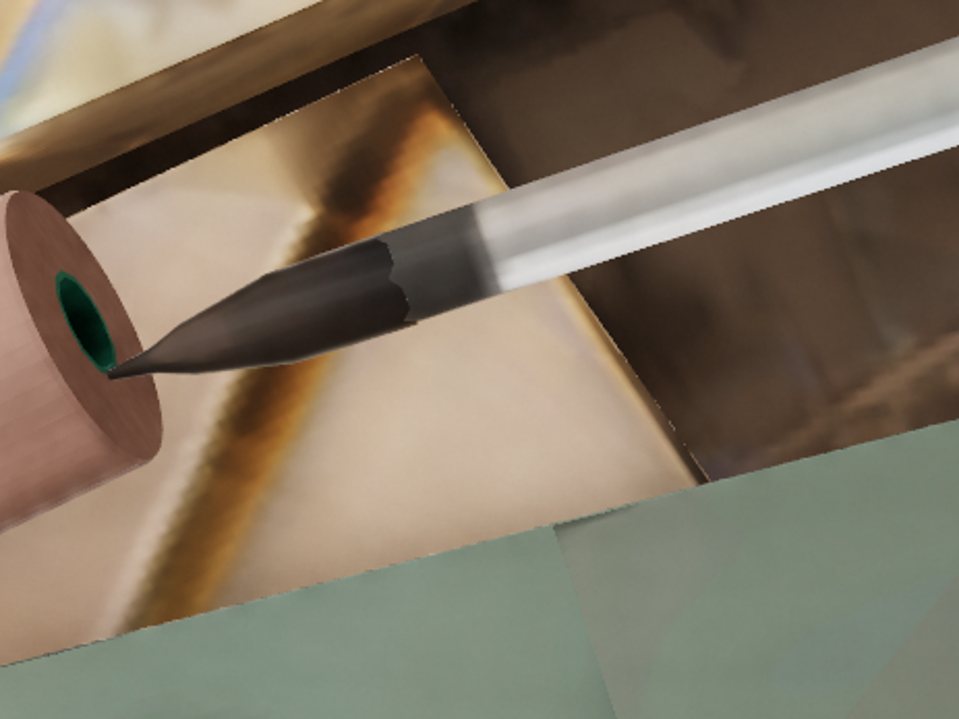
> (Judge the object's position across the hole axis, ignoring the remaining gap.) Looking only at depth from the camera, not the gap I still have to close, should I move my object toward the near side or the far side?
Toward the far side.
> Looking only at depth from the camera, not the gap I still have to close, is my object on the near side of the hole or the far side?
It's on the near side.
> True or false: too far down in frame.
True
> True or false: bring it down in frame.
False
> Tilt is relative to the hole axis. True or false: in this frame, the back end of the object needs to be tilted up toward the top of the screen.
True
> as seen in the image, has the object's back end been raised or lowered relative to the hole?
it's been lowered.
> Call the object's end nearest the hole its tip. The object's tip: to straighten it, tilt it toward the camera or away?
Away, by 4°.
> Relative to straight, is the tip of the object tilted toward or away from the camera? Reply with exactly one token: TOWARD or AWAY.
TOWARD
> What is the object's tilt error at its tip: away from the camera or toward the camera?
The tip is off by 4° toward the camera.
